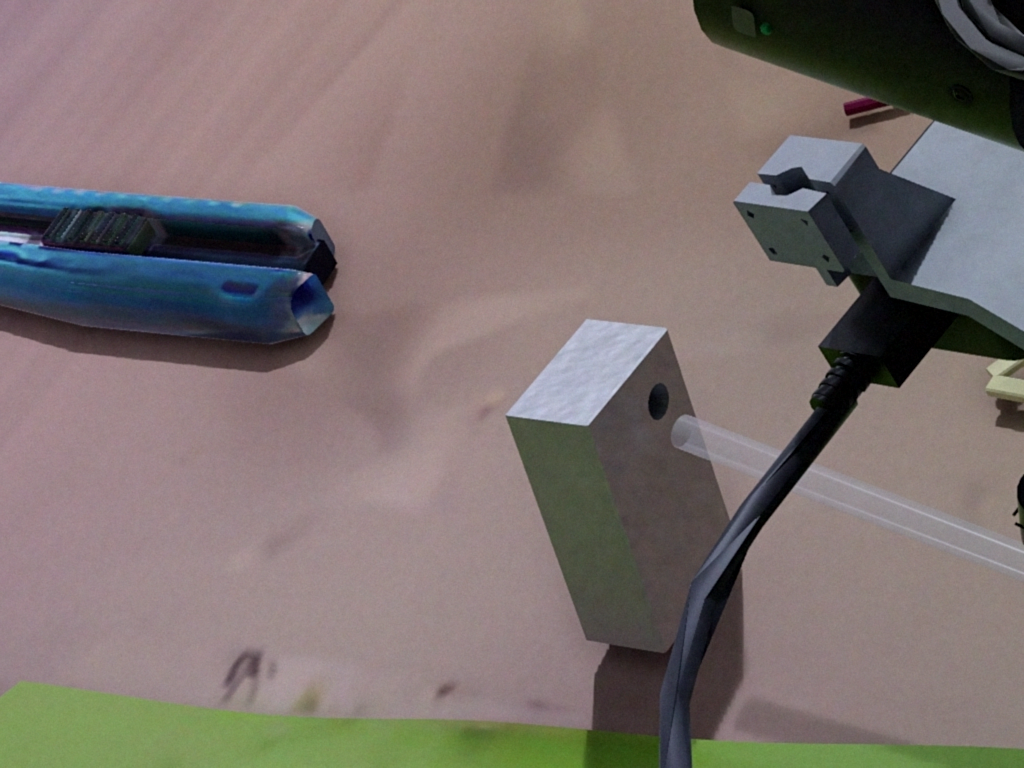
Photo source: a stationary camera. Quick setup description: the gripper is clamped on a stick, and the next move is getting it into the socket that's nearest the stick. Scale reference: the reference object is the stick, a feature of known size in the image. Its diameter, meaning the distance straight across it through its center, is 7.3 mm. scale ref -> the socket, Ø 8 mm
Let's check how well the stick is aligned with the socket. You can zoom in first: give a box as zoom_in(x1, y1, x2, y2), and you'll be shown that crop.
zoom_in(610, 340, 800, 530)
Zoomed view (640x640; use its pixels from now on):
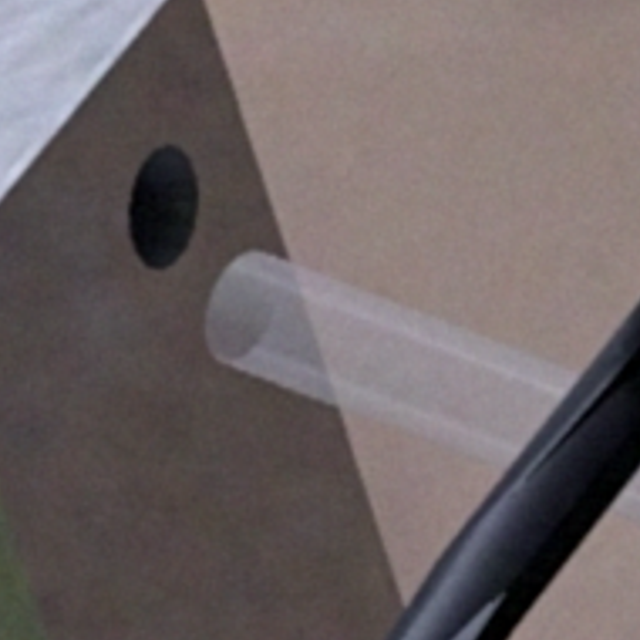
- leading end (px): x=241, y=306
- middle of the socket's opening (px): x=163, y=207
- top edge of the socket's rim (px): x=171, y=144
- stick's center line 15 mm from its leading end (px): x=428, y=378
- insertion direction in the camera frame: [-0.81, -0.10, 0.58]
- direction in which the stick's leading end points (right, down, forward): [-0.75, -0.29, 0.59]
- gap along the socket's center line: 8 mm
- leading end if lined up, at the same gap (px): x=269, y=220
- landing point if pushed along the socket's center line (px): x=135, y=293
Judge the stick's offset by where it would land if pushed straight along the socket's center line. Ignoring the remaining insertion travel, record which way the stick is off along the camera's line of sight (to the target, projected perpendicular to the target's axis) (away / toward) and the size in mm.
Toward, 2 mm
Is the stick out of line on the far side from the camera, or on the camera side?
On the camera side, 2 mm.
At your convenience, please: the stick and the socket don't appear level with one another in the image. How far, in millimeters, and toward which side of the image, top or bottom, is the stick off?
Toward the bottom, 6 mm
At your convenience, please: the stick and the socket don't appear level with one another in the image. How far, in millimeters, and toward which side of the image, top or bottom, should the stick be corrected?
Toward the top, 6 mm
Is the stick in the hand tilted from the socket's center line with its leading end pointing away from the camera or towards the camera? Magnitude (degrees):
away, 2°
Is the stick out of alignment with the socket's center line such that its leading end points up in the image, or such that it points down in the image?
up
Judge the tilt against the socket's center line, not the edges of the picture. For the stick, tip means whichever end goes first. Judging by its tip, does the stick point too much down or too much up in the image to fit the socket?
up
